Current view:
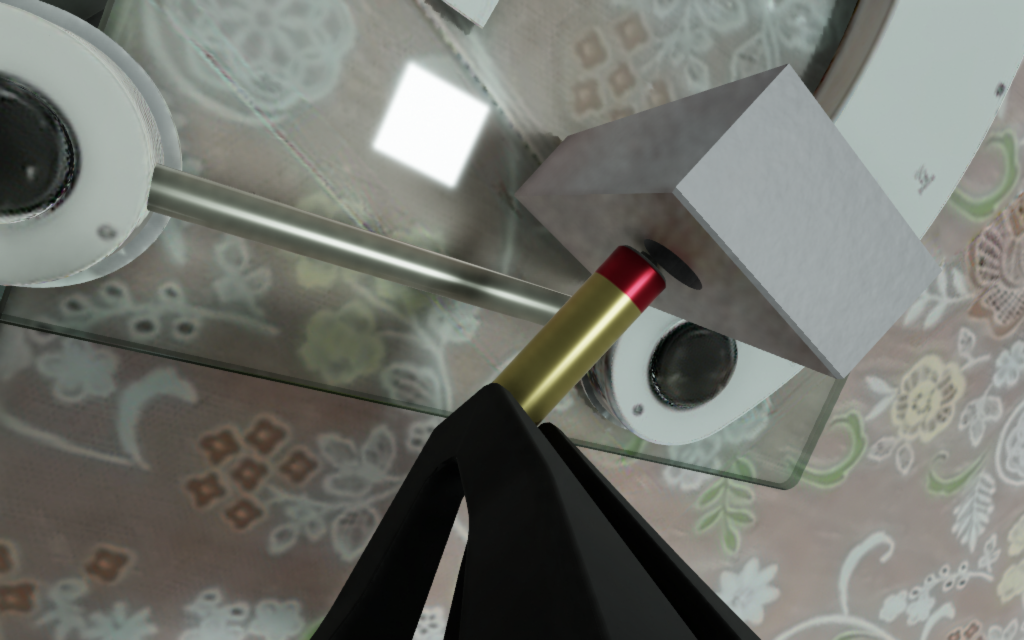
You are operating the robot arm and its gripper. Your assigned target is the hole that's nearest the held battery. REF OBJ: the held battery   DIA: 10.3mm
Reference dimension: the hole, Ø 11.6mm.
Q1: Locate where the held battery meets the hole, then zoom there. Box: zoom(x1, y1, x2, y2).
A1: zoom(450, 150, 750, 450)
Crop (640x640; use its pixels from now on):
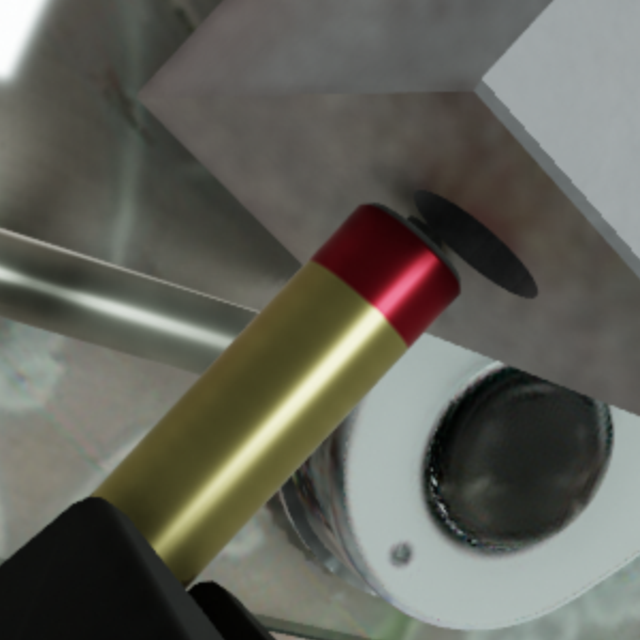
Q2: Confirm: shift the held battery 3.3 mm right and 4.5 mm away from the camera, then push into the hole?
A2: Not yet. That move goes the wrong way. Move the held battery 3.3 mm right and 4.5 mm towards the camera. Then push it straight in.
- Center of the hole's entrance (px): (474, 244)
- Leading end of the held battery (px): (426, 231)
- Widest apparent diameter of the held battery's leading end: 123 px
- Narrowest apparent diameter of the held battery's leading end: 27 px
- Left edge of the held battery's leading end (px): (380, 190)
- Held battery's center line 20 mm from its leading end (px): (248, 422)
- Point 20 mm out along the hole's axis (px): (289, 446)
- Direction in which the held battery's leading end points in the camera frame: [0.68, -0.73, -0.01]
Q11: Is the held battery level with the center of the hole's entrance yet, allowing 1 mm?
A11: Yes
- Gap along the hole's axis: 0.5 mm
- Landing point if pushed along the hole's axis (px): (430, 226)
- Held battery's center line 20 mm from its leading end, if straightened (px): (250, 423)
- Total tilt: 1 deg
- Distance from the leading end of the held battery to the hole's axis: 5.6 mm
